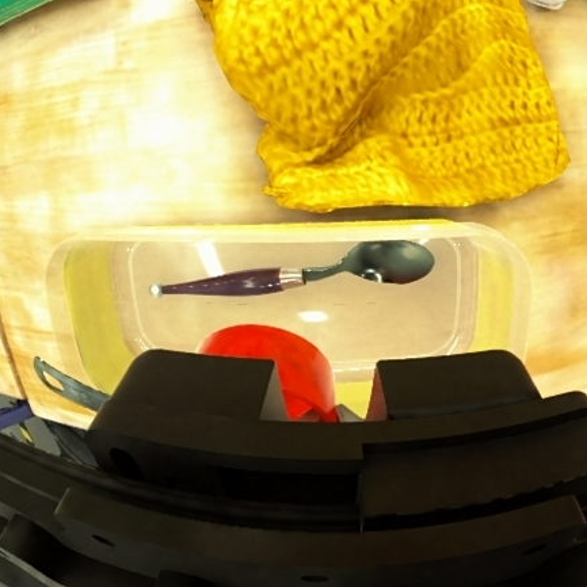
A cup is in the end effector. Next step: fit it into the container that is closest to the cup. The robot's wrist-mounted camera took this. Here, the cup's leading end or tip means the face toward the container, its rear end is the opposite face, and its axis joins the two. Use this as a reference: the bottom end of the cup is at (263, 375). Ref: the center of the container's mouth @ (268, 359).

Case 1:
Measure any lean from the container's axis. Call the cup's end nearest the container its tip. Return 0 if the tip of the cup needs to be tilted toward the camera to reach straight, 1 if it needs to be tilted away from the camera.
1
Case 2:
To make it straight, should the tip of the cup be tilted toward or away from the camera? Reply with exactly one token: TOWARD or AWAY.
AWAY
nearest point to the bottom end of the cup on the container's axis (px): (265, 370)
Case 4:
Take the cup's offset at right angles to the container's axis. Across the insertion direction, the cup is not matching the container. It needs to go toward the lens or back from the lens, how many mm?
Toward the lens, 2.5 mm.
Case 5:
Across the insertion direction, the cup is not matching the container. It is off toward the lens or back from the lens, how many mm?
Back from the lens, 2.5 mm.
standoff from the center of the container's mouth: 0.0096 m
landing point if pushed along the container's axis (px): (267, 364)
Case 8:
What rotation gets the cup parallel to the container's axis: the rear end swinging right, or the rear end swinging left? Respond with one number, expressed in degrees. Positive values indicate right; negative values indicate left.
-5
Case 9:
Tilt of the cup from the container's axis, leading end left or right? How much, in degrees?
left, 5°
